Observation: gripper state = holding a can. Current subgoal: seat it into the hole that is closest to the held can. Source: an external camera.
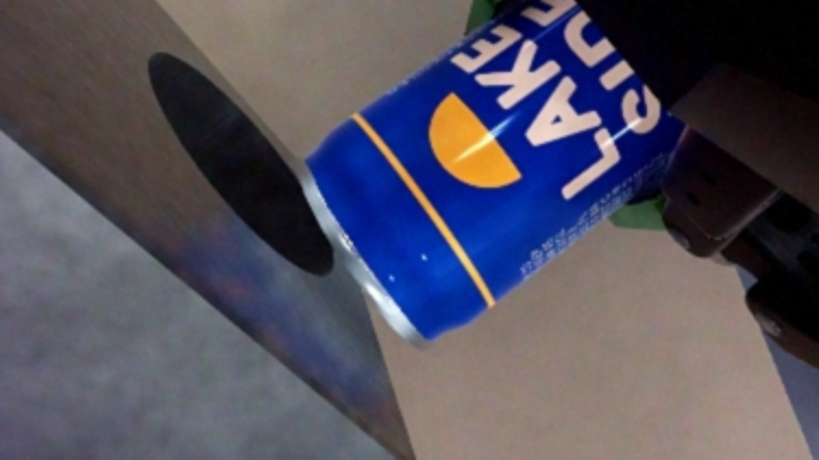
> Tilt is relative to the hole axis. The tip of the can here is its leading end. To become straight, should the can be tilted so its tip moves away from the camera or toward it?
It should be tilted so its tip moves away from the camera.

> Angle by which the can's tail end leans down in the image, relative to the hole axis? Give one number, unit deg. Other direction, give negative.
1

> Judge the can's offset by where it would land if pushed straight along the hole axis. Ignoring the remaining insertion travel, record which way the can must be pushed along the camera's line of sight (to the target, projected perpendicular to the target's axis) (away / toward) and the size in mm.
Toward, 12.0 mm

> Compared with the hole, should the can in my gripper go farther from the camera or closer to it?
It should go closer to the camera.
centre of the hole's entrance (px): x=251, y=163
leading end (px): x=352, y=258
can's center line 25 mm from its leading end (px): x=440, y=193
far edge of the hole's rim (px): x=282, y=158
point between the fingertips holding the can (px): x=566, y=104
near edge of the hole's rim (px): x=200, y=171
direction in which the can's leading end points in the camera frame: [-0.80, 0.58, -0.11]
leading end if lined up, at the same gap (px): x=260, y=156
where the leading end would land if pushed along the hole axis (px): x=344, y=264
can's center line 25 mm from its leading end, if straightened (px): x=440, y=193
